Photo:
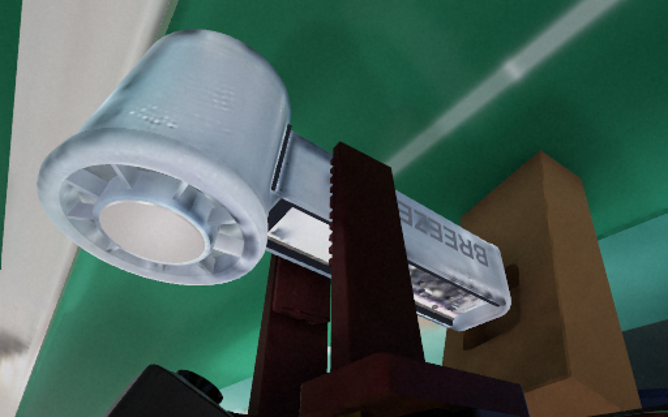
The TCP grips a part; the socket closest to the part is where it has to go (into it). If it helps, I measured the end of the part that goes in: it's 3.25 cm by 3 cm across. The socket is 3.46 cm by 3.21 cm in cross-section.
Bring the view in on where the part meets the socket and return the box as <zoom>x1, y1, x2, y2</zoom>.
<zoom>210, 7, 620, 417</zoom>
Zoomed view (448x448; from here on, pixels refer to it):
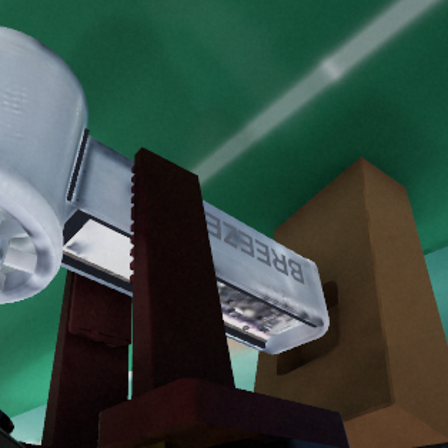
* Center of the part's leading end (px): (291, 307)
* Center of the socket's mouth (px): (306, 326)
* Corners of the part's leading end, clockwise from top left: (258, 287), (315, 256), (333, 333), (266, 358)
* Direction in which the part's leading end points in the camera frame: [0.83, 0.42, 0.37]
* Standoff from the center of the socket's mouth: 9 mm
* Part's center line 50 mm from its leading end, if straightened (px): (185, 238)
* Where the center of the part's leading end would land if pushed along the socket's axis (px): (310, 319)

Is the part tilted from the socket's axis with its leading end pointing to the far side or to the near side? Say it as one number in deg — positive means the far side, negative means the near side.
18

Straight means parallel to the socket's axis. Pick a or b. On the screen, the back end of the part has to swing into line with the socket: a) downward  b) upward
b

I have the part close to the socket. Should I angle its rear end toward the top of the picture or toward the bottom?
Top

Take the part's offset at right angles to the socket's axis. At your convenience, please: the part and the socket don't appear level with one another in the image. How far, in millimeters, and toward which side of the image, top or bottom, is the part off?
Toward the top, 3 mm

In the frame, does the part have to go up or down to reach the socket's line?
It has to go down in the frame.
